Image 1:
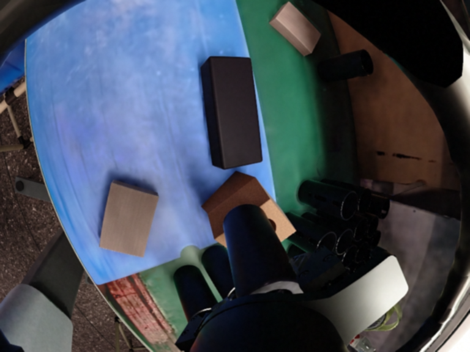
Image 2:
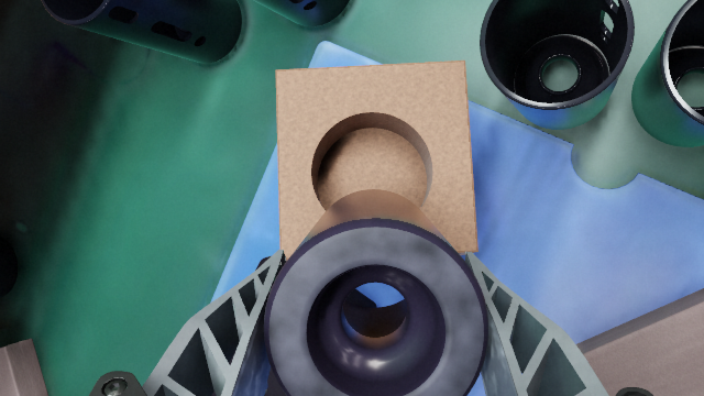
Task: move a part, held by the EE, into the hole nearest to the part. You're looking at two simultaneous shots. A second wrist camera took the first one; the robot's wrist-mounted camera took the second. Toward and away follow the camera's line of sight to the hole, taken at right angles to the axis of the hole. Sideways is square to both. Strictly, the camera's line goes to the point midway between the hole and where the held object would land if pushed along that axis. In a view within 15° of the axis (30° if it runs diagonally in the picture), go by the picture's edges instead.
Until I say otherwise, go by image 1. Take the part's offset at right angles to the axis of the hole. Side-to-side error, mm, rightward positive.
-8.3 mm
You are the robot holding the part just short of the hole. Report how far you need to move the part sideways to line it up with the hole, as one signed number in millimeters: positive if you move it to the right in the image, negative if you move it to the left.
+8.3 mm
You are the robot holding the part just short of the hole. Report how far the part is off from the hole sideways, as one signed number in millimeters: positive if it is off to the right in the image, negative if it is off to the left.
-8.3 mm
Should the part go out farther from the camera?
Yes
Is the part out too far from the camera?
No
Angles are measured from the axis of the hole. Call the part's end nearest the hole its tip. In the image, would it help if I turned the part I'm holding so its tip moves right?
No
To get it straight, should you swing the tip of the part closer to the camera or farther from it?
closer
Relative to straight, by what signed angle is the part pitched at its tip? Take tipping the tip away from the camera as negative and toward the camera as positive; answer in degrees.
-11°
